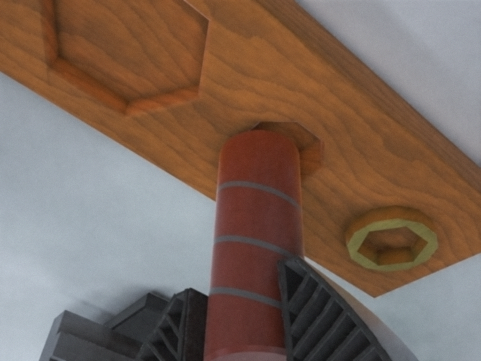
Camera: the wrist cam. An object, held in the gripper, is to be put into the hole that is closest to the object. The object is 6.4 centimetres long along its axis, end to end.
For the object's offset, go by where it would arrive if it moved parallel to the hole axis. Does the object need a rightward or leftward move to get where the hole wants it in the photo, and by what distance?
Rightward, 6.2 mm

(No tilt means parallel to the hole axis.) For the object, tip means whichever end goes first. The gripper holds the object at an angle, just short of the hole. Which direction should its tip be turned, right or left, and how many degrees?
Right, 3 degrees

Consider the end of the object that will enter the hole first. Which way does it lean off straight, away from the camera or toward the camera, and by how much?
Toward the camera, 4°

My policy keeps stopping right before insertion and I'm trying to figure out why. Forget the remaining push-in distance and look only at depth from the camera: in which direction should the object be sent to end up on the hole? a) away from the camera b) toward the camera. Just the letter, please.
a

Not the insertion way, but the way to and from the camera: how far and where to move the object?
2.4 mm farther from the camera
